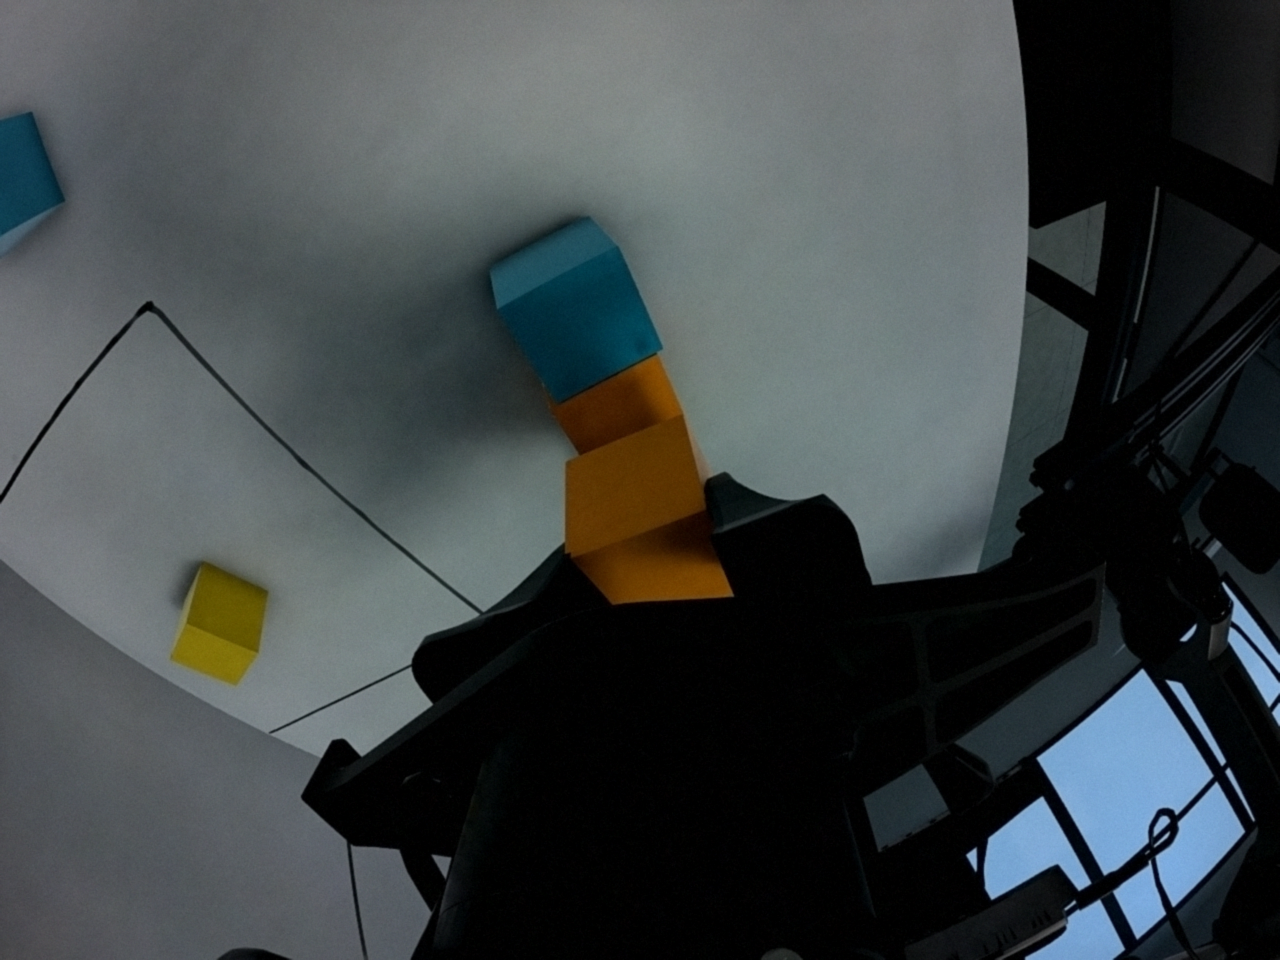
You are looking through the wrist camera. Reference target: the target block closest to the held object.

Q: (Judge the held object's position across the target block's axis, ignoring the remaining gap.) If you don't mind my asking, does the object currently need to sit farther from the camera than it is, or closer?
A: closer
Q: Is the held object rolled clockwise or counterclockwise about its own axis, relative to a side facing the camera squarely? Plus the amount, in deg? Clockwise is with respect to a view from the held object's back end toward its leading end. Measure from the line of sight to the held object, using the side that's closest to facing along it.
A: counterclockwise, 17°
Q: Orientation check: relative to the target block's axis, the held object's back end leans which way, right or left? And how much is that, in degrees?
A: left, 11°
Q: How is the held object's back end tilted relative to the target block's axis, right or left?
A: left
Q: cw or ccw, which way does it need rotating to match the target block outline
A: cw
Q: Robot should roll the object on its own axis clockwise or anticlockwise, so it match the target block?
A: clockwise
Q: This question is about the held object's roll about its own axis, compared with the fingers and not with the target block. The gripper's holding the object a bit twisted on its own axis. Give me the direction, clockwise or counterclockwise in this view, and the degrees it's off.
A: Counterclockwise, 2°
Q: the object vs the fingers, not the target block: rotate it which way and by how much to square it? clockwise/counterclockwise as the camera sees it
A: clockwise, 2°
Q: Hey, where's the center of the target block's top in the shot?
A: (626, 423)
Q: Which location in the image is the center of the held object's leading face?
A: (648, 479)
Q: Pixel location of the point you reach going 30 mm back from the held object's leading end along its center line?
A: (658, 549)
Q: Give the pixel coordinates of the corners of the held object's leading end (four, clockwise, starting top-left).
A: (564, 461), (682, 412), (723, 496), (619, 534)
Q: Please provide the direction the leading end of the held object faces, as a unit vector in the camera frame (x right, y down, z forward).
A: [-0.09, -0.68, 0.73]
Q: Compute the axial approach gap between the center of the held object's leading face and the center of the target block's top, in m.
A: 0.024 m
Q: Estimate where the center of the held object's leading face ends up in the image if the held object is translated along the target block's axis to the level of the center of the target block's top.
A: (628, 437)
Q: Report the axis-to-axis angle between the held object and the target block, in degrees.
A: 12°
